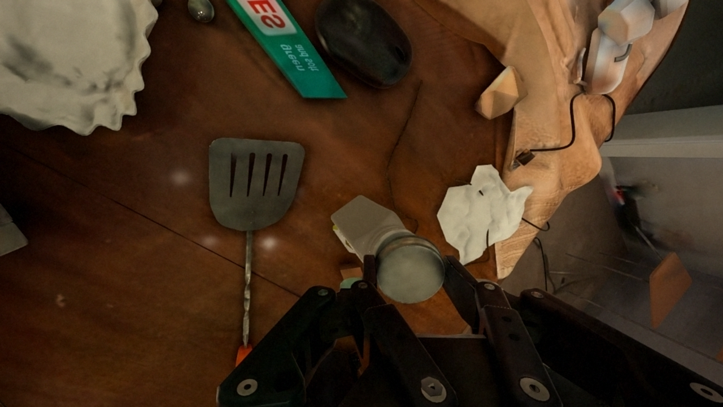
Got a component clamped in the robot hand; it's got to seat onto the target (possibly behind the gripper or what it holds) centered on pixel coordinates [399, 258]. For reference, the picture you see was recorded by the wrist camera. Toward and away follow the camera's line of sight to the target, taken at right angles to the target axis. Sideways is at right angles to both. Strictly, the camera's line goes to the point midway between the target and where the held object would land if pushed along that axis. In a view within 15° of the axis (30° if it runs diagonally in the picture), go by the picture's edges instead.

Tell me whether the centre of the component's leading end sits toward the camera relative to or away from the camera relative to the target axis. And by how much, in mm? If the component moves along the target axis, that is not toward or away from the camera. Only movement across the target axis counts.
0.3 mm toward

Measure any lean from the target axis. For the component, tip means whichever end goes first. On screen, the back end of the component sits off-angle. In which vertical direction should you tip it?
Up

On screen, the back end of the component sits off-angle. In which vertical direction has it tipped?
Down

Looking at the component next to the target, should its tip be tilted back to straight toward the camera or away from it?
Its tip should be tilted back toward the camera.
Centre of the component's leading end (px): [407, 265]
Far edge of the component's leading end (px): [429, 285]
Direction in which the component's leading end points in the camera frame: [0.01, -0.32, 0.95]
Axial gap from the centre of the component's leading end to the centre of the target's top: 11.6 mm
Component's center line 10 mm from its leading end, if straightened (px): [416, 272]
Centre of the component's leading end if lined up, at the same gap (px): [408, 265]
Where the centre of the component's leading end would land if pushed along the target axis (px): [399, 258]
